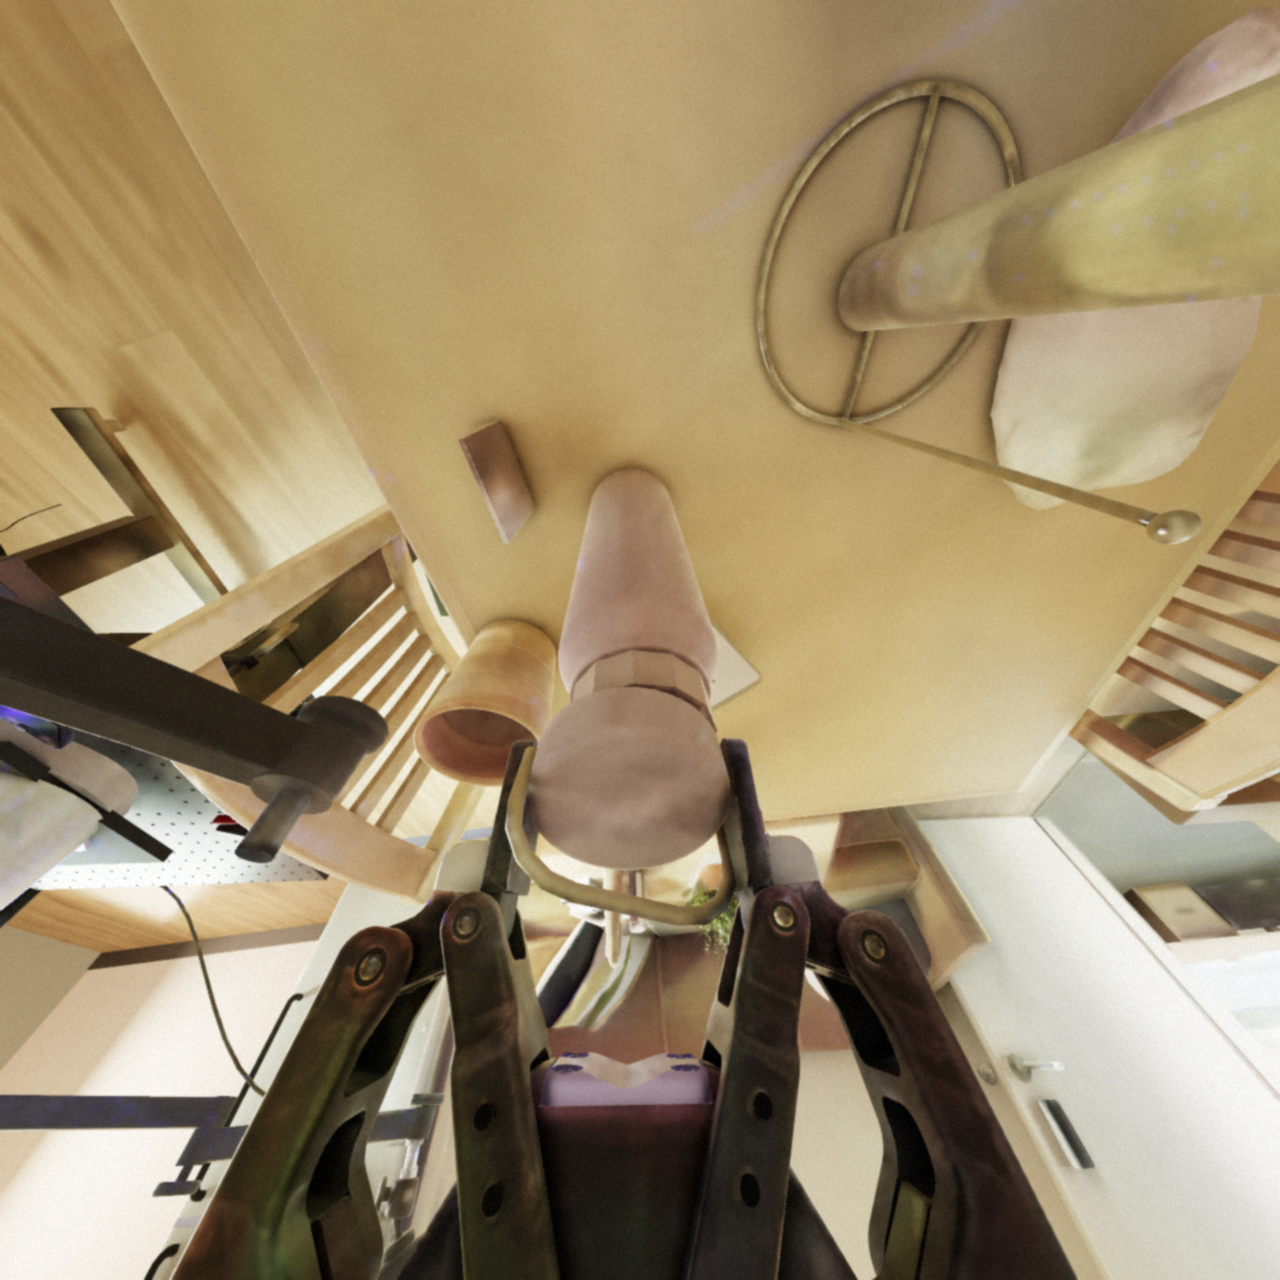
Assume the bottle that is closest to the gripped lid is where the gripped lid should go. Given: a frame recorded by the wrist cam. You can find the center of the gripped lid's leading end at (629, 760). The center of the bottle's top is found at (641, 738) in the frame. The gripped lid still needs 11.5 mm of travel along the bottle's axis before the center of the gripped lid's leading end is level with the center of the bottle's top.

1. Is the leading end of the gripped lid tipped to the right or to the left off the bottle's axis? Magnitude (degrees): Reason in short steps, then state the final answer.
Leading end at (629, 760)
30 mm back along its center line: (628, 847)
If it were straight, that would be at (630, 856)
The difference has a component of 1.5 px to the left
At about 3.82 px/mm, that's 1.5 / 3.82 = 0.4 mm
Its back end leans asin(0.4 / 30) = 1° that way, so its leading end points to the right
Final answer: 1° right
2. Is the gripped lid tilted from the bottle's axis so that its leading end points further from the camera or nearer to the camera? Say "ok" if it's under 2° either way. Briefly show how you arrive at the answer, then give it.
If it were straight, the gripped lid would be seen about 54° from end-on
It's seen about 45° from end-on
Its back end leans 54 - 45 = 9° nearer to the camera, so its leading end points further from the camera
Final answer: Further
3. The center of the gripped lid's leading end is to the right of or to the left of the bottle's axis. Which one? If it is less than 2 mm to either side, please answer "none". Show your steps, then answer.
Leading end at (629, 760), bottle at (641, 738)
Gap along the axis ≈ 11.5 mm
Pushed straight on, it lands at (628, 733)
Its miss has a component of 13.0 px to the left
Scale that way ≈ 2.83 px/mm
Offset = 13.0 / 2.83 = 4.6 mm
Final answer: Left
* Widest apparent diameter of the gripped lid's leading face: 183 px
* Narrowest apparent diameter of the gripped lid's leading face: 135 px
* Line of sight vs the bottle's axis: 51°
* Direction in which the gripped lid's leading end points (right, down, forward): [-0.02, -0.47, 0.88]
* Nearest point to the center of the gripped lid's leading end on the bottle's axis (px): (643, 765)
